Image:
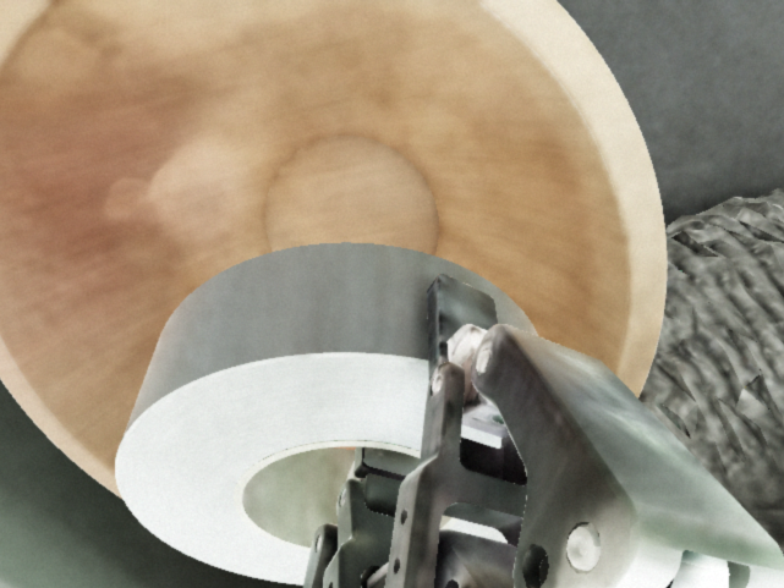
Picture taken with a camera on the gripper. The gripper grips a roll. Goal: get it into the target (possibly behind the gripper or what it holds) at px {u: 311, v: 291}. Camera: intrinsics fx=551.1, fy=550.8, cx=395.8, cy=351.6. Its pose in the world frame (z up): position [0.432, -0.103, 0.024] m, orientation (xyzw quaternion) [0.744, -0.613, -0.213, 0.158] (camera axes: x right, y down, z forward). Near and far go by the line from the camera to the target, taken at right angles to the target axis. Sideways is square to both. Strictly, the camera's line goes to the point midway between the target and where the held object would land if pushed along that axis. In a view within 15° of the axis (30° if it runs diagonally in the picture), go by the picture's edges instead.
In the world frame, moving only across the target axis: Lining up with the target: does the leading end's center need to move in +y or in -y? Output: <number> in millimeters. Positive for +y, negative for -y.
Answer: 36.3
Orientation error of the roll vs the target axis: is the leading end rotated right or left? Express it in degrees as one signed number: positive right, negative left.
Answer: -15
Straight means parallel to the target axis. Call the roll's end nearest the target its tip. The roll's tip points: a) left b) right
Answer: a
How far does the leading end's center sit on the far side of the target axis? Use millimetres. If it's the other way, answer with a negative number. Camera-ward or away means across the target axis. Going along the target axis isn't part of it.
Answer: 1.9
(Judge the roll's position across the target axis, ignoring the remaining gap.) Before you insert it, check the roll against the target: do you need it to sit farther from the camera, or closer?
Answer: Closer
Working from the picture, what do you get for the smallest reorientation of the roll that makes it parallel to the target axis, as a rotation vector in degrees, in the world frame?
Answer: [-11, 15, 0]
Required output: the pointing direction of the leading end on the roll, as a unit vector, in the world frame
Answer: [0.26, 0.19, -0.95]
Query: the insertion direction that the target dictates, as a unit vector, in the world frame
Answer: [0.00, 0.00, -1.00]
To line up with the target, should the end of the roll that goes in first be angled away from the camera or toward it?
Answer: away
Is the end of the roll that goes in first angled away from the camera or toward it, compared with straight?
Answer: toward
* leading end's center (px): (354, 398)
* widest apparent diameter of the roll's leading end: 391 px
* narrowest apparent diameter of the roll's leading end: 251 px
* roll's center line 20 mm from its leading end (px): (353, 439)
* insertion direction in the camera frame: [0.12, -0.50, 0.86]
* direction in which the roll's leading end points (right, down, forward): [-0.03, -0.73, 0.68]
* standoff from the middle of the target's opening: 65.1 mm
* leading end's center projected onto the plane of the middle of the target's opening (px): (378, 326)
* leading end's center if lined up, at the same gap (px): (270, 355)
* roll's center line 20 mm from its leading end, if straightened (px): (344, 428)
